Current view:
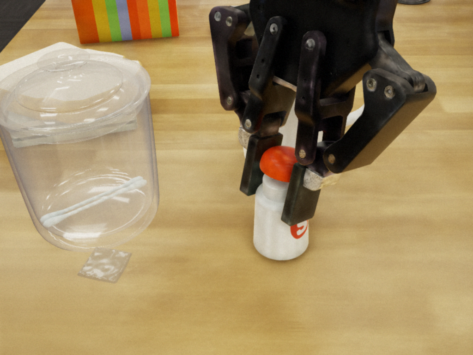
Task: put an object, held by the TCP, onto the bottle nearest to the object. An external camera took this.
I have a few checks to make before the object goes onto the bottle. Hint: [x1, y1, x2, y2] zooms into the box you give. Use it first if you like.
[240, 120, 340, 220]
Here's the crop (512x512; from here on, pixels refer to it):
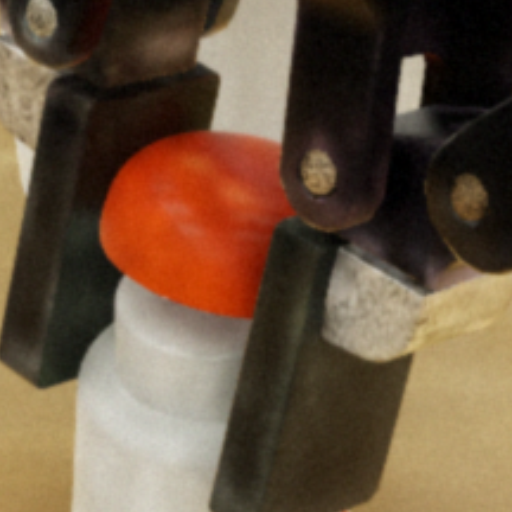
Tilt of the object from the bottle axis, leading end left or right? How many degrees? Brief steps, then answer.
Leading end at [228, 257]
10 mm back along its center line: [246, 177]
If it were straight, that would be at [230, 183]
The difference has a component of 15.8 px right
At about 9.1 px/mm, that's 15.8 / 9.1 = 1.7 mm
Its tail end leans asin(1.7 / 10) = 10° that way, so its leading end points left
Final answer: 10° left
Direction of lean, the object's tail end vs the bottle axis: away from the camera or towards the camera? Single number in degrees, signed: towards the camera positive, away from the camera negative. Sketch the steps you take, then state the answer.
If it were straight, the object would be seen about 54° from end-on
It's seen about 64° from end-on
Its tail end leans 64 - 54 = 10° away from the camera, so its leading end points towards the camera
Final answer: -10
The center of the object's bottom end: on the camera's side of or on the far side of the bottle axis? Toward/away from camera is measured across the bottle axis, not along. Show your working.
Leading end at [228, 257], bottle at [212, 294]
Gap along the axis ≈ 4.0 mm
Pushed straight on, it lands at [228, 285]
Its miss has a component of 8.9 px away from the camera
Scale that way ≈ 5.33 px/mm
Offset = 8.9 / 5.33 = 1.7 mm
Final answer: far side
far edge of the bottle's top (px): [213, 236]
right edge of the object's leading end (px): [359, 279]
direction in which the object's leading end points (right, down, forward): [-0.15, 0.87, 0.47]
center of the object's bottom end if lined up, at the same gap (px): [213, 265]
